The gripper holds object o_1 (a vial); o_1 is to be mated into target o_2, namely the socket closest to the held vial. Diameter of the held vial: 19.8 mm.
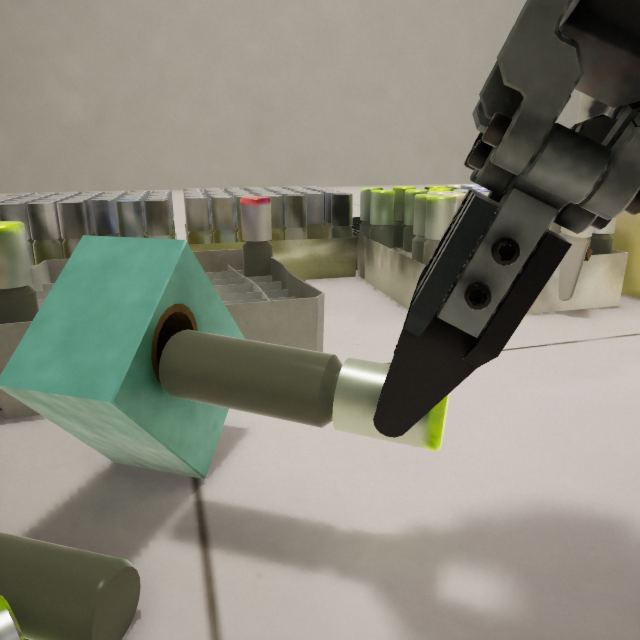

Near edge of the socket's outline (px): [156, 343]
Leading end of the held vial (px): [176, 362]
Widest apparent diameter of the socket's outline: 69 px
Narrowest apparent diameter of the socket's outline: 37 px
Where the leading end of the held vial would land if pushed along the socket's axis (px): [169, 361]
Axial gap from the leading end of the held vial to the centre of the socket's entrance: 2.2 mm
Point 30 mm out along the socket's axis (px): [269, 356]
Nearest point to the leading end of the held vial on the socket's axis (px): [183, 346]
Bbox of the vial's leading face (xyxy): [156, 329, 193, 394]
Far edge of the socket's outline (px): [193, 348]
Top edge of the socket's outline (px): [181, 311]
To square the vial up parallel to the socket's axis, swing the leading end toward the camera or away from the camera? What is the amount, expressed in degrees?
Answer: Away, 1°
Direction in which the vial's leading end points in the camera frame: [-0.95, -0.14, 0.28]
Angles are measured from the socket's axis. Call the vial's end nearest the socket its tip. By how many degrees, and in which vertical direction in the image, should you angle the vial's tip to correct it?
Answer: 3° down
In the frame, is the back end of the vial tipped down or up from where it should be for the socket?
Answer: down
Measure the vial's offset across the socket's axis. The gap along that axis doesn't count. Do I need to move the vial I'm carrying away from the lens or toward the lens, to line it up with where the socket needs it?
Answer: I need to move it away from the lens.
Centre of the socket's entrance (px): [176, 345]
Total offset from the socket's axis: 5.4 mm
